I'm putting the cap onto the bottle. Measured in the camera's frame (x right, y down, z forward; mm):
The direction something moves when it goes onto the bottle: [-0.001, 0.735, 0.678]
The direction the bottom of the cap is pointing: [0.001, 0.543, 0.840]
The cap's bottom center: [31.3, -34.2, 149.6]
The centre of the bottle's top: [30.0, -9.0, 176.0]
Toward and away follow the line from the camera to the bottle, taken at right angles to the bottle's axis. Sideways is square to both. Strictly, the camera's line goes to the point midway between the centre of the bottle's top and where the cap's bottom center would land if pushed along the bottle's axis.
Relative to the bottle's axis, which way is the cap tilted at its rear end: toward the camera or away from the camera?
toward
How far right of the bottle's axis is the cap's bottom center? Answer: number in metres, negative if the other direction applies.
0.002
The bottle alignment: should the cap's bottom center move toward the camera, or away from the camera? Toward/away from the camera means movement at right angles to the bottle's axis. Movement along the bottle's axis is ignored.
away
